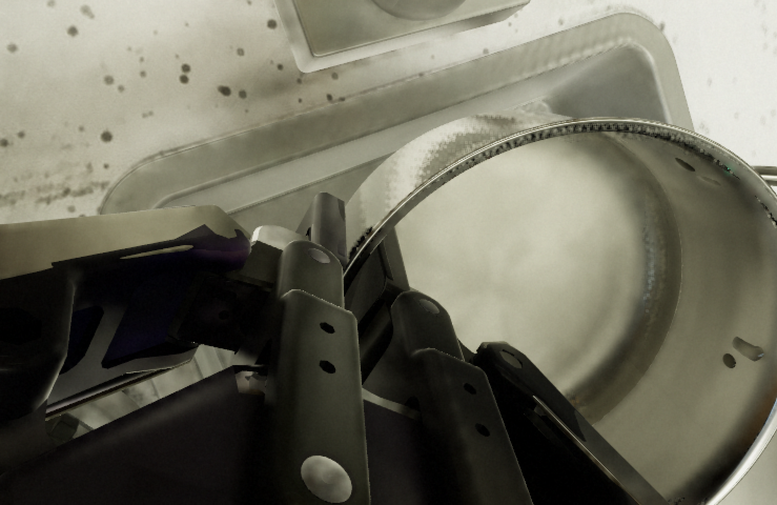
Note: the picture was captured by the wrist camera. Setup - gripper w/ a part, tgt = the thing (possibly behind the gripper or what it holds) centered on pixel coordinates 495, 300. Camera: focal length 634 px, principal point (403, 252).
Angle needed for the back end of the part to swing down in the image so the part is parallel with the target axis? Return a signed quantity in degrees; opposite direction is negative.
-20

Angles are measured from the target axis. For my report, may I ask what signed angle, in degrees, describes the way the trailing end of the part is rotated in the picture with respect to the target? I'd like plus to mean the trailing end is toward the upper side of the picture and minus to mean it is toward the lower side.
-20°

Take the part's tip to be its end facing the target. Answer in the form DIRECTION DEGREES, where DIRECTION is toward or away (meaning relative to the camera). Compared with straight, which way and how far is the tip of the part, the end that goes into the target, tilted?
away 8

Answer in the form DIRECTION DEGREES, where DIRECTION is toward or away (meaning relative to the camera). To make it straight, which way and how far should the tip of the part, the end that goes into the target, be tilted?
toward 8

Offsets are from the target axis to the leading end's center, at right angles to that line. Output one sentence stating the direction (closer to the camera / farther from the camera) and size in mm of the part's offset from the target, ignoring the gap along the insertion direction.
The part is 24.7 mm closer to the camera.

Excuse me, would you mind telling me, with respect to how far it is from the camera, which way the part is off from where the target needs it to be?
Too near the camera

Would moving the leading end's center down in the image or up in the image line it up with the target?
Down
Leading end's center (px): (491, 286)
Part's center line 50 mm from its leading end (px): (552, 362)
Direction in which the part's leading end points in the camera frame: [-0.19, -0.34, 0.92]
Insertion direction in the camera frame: [-0.39, -0.02, 0.92]
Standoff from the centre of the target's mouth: 36.7 mm
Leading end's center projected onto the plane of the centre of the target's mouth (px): (443, 279)
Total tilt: 22°
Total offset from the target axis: 25.2 mm
